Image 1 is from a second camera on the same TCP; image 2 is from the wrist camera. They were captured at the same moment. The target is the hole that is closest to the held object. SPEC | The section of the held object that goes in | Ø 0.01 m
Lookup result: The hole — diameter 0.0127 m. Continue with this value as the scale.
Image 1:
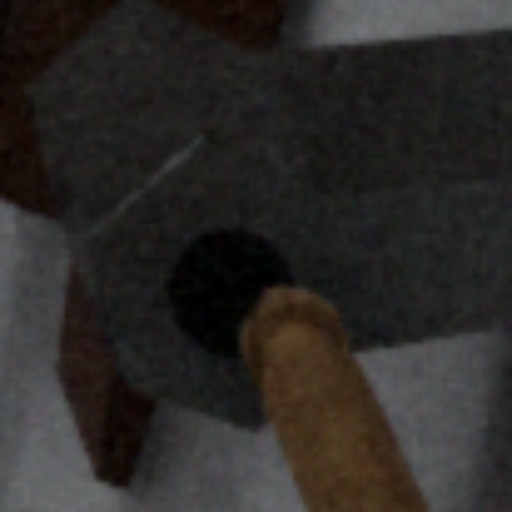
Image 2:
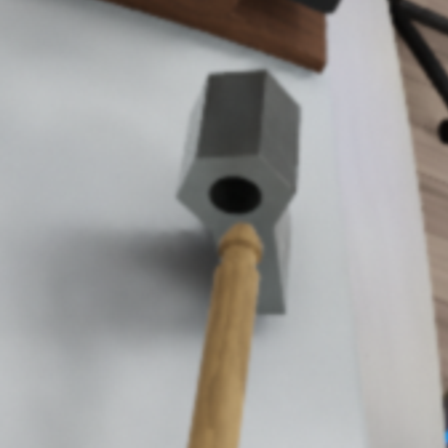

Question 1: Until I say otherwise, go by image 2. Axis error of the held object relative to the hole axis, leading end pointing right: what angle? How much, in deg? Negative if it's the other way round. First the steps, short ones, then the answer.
Leading end at (242, 231)
50 mm back along its center line: (219, 402)
If it were straight, that would be at (223, 405)
The difference has a component of 4.2 px left
At about 4.94 px/mm, that's 4.2 / 4.94 = 0.9 mm
Its back end leans asin(0.9 / 50) = 1° that way, so its leading end points right
=> 1

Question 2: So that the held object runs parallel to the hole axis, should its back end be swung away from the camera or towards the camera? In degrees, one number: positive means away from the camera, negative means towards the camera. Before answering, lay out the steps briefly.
If it were straight, the held object would be seen about 45° from end-on
It's seen about 44° from end-on
Its back end leans 45 - 44 = 1° towards the camera, so its leading end points away from the camera
=> 1

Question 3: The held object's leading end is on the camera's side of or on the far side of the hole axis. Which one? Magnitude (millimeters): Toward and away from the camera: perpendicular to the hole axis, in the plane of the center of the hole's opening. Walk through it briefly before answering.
Image 2: leading end at (242, 231), hole at (235, 195)
Image 1: leading end at (281, 315), hole at (232, 296)
Let g be the gap along the axis, d the offset away from image 2's camera, and s the offset to the right in image 2
s ≈ 2.7 mm
In image 2 it looks 8.1 mm out along the axis: 0.68 g + 0.73 d - 0.01 s = 8.1
In image 1 it looks 3.5 mm across the axis (right is positive): 0.87 d + 0.49 s = 3.5
Solving: g = 9.3 mm, d = 2.5 mm
=> 2.5 mm to the far side

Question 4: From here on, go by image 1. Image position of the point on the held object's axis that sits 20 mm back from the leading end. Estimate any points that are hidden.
(329, 425)

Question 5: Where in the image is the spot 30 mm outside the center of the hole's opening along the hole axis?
(308, 453)

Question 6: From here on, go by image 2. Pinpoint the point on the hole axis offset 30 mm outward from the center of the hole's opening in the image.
(224, 288)

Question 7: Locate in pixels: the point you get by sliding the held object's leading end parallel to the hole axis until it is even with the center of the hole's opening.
(245, 204)

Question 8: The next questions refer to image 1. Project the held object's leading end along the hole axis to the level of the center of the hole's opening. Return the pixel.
(258, 270)
